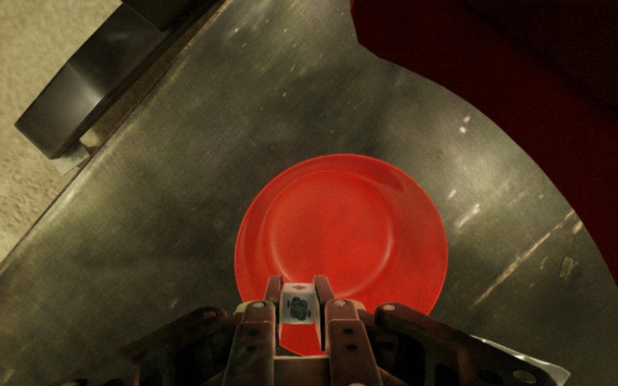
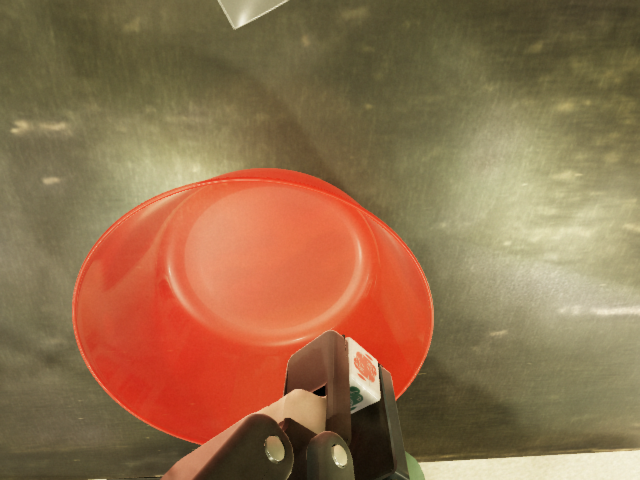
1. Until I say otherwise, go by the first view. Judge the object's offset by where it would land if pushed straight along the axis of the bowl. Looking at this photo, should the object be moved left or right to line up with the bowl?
It should be moved right.
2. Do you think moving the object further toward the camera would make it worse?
No
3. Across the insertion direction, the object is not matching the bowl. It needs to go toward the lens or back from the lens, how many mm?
Toward the lens, 12.8 mm.
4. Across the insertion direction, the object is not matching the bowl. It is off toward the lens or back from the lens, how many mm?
Back from the lens, 12.8 mm.
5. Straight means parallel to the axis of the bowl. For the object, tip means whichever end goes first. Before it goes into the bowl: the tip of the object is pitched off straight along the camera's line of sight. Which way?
Away from the lens
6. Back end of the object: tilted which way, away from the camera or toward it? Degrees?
Toward the camera, 6.2°
